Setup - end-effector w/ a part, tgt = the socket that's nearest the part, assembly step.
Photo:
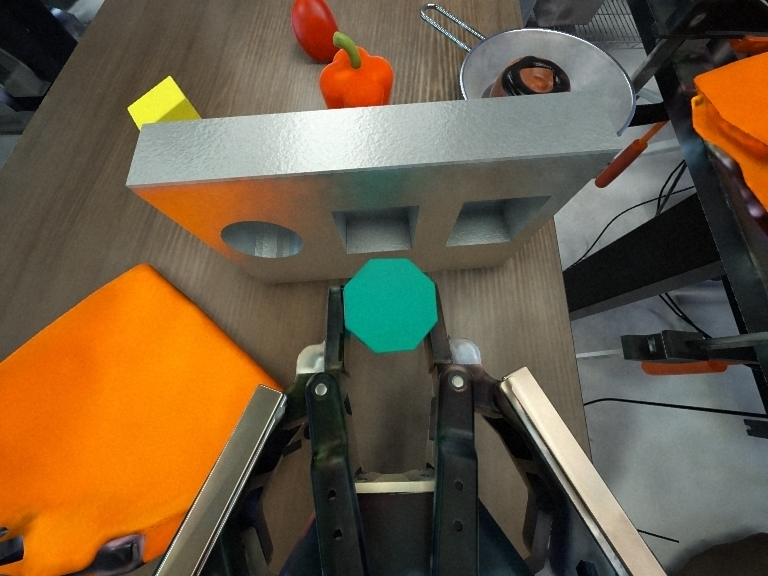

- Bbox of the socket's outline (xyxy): [331, 205, 419, 254]
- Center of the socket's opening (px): (377, 233)

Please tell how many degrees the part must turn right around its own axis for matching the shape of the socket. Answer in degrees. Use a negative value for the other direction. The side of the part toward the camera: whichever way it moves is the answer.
-10.8

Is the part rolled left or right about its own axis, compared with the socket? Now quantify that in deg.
10.8° right

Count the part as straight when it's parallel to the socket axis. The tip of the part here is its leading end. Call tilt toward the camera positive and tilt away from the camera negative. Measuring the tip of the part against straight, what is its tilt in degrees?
+10.9°

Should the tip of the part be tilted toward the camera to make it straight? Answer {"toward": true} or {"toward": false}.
{"toward": false}
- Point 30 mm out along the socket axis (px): (381, 291)
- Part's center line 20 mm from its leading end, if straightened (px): (384, 309)
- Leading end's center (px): (381, 268)
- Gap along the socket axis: 18.7 mm
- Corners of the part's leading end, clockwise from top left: (366, 258), (411, 257), (391, 275), (358, 276)

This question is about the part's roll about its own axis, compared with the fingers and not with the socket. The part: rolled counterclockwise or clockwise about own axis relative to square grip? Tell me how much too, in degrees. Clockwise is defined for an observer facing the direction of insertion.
10.5° clockwise

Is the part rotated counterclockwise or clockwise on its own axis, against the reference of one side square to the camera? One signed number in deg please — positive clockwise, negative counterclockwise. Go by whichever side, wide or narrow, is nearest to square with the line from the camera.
10.2
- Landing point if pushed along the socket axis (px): (378, 233)

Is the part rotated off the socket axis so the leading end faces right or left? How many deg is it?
0.9° right
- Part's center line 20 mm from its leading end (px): (383, 310)
